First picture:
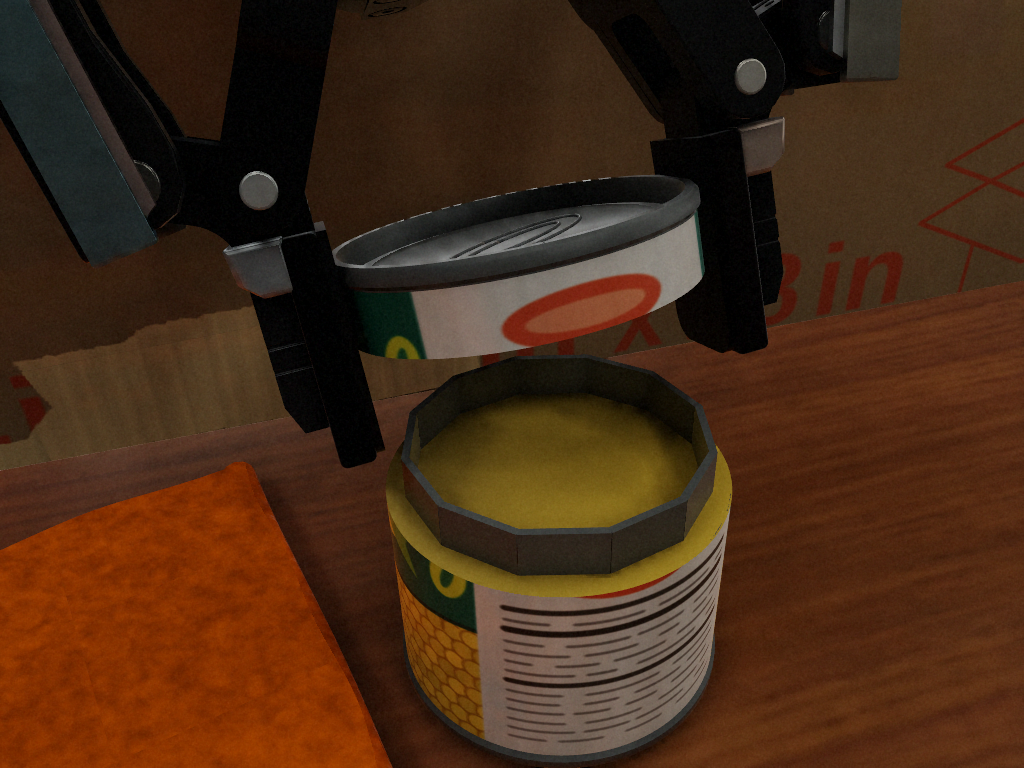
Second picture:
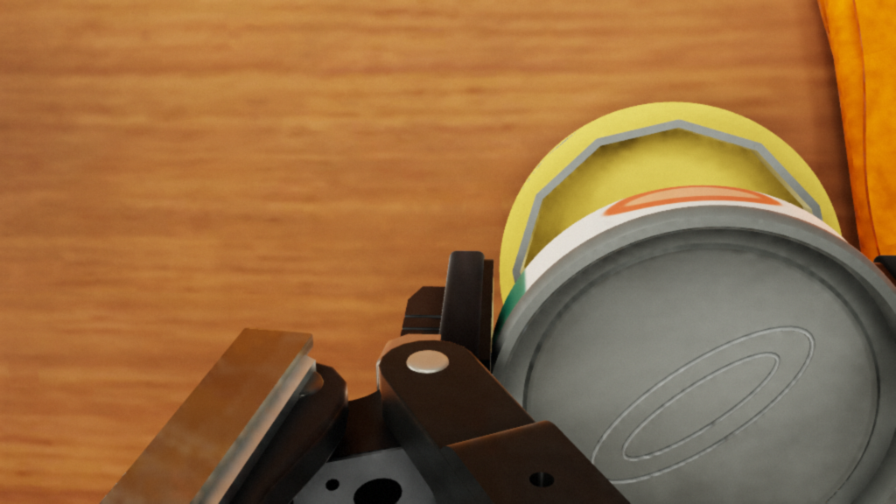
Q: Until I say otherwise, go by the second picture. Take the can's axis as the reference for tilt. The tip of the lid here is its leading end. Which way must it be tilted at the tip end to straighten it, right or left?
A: right

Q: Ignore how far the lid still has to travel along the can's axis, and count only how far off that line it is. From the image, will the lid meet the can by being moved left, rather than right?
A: Yes

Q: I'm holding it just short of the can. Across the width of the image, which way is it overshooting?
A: To the right.

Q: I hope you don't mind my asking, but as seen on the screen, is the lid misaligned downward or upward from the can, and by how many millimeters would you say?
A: Downward, 12.5 mm

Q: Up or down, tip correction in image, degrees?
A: Down 14°
